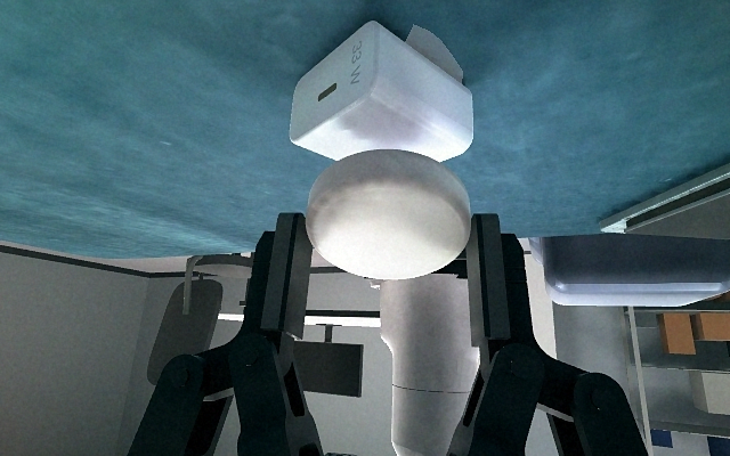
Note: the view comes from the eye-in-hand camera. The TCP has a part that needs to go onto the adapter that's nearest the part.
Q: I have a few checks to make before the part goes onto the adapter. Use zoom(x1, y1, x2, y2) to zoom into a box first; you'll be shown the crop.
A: zoom(270, 10, 580, 320)
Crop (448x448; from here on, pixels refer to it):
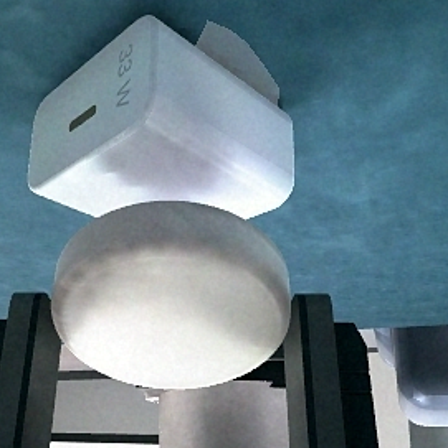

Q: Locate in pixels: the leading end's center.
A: (170,289)

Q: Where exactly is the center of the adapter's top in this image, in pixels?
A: (157,200)

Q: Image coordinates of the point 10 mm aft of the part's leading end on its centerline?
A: (169,322)

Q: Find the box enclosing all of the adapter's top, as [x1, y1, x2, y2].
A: [28, 123, 287, 249]

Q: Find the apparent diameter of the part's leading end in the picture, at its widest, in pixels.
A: 233 px

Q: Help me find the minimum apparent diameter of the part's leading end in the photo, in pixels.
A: 157 px

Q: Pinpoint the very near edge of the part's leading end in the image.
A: (175,199)

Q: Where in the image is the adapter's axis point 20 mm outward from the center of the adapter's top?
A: (155,271)

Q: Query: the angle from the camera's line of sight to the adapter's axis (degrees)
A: 62.8°

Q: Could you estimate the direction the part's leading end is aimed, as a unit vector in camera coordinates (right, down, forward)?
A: [0.07, -0.77, 0.63]

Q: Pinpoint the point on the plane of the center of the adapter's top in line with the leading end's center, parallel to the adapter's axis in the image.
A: (173,191)

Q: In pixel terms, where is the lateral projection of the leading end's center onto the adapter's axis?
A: (154,295)

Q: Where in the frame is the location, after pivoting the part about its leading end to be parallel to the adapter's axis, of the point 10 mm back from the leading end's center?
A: (169,330)

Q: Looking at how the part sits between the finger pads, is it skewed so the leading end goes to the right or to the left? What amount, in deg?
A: left, 0.4°

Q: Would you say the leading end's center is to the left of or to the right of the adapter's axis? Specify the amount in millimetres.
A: right, 3.9 mm

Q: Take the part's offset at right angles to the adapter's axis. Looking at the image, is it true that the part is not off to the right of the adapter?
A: No

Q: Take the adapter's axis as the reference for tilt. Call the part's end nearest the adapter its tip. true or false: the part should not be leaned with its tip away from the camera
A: true

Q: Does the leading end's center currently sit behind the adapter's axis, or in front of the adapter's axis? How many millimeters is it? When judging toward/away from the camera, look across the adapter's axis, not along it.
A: in front, 5.2 mm

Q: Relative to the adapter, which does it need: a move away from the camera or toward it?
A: away
